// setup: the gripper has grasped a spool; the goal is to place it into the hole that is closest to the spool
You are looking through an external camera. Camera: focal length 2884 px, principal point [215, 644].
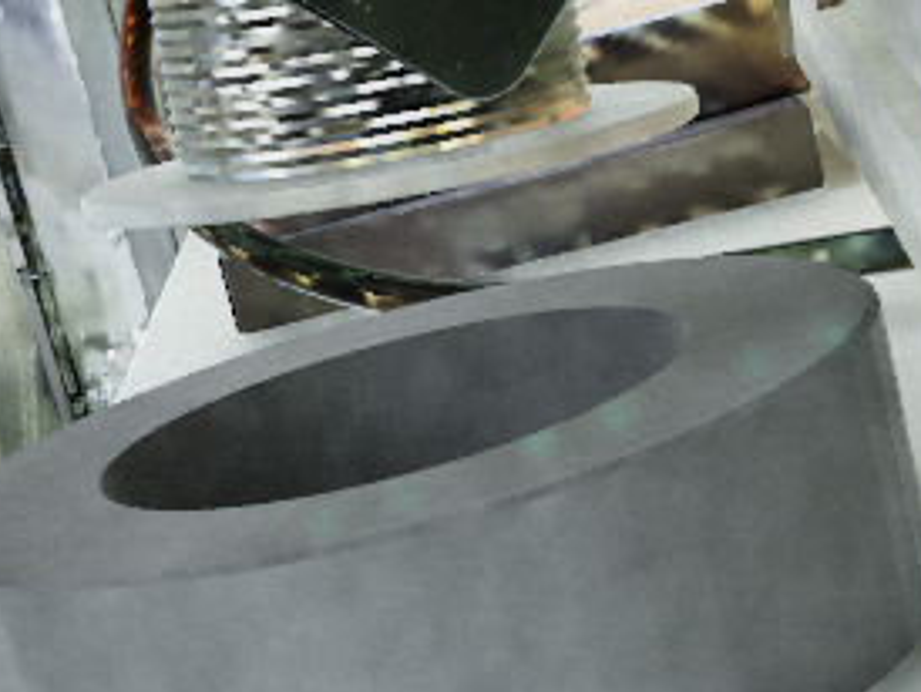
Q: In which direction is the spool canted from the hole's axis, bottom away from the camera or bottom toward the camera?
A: toward

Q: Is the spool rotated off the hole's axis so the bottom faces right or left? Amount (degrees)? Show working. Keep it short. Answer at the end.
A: Bottom at [388, 164]
10 mm back along its center line: [368, 43]
If it were straight, that would be at [358, 46]
The difference has a component of 11.0 px right
At about 12.29 px/mm, that's 11.0 / 12.29 = 0.9 mm
Its rear end leans asin(0.9 / 10) = 5° that way, so its bottom points left
Answer: 5 deg left

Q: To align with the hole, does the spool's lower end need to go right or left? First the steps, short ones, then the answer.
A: Bottom at [388, 164], hole at [390, 403]
Gap along the axis ≈ 20.1 mm
Pushed straight in, it lands at [448, 394]
Its miss has a component of 58.1 px right
Scale that way ≈ 11.78 px/mm
Offset = 58.1 / 11.78 = 4.9 mm
Answer: left

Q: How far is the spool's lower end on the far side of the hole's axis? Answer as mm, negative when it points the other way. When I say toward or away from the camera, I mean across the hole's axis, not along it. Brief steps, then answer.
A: Bottom at [388, 164], hole at [390, 403]
Gap along the axis ≈ 20.1 mm
Pushed straight in, it lands at [448, 394]
Its miss has a component of 7.1 px toward the camera
Scale that way ≈ 2.57 px/mm
Offset = 7.1 / 2.57 = 2.8 mm
Answer: -2.8

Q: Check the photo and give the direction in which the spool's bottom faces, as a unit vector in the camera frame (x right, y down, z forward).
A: [0.18, 0.95, 0.25]
